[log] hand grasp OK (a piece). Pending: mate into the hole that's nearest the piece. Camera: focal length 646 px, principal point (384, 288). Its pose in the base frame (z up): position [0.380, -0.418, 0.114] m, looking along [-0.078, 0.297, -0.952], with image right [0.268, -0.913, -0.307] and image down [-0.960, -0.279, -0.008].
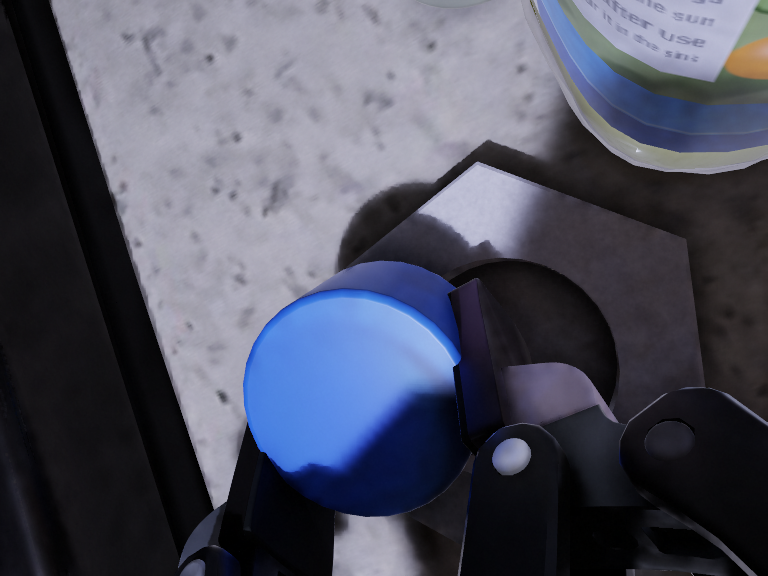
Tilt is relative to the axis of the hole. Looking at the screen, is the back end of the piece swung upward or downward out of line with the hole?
downward
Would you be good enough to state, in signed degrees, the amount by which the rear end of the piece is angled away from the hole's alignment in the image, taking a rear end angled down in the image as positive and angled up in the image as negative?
+14°
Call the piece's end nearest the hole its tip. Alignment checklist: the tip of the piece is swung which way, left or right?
left
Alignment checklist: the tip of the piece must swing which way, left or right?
right
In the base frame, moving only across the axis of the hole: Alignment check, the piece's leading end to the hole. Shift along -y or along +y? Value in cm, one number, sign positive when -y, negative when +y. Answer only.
2.15
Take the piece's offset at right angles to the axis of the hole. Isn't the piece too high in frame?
Yes
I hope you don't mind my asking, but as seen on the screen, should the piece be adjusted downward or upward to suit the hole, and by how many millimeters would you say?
Downward, 2.2 mm
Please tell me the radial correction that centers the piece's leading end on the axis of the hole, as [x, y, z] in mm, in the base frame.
[4.0, -21.5, 0.0]
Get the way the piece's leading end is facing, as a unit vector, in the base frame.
[0.21, 0.12, -0.97]
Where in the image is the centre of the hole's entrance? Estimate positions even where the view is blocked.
(501, 368)
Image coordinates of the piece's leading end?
(391, 358)
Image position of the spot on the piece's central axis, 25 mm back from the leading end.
(356, 406)
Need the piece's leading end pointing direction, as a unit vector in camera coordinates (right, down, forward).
[0.25, -0.23, 0.94]
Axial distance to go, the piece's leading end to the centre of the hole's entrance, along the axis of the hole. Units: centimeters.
Unclear when looking along the axis: probably 0.00 to 1.20 cm. A look from the side would settle it.
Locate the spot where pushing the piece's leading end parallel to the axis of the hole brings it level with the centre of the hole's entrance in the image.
(401, 355)
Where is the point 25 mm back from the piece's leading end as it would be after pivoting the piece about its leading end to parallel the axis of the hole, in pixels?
(347, 372)
